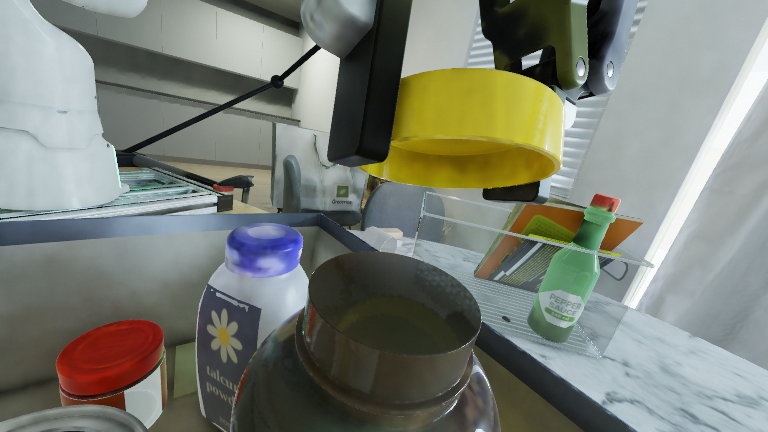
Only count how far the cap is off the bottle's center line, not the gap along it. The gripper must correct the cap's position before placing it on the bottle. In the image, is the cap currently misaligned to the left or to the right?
To the right
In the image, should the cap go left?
Yes
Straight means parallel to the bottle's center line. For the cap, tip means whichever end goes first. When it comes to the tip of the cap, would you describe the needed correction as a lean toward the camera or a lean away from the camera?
Away
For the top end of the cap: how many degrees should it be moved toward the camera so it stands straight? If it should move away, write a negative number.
+18.6°
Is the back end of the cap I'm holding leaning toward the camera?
No.
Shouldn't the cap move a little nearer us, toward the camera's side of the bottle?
Yes
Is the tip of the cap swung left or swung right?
It's swung right.
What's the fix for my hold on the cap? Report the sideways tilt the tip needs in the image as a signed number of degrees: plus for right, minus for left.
-9.5°
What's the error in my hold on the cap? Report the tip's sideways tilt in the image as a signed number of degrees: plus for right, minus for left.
9.5°
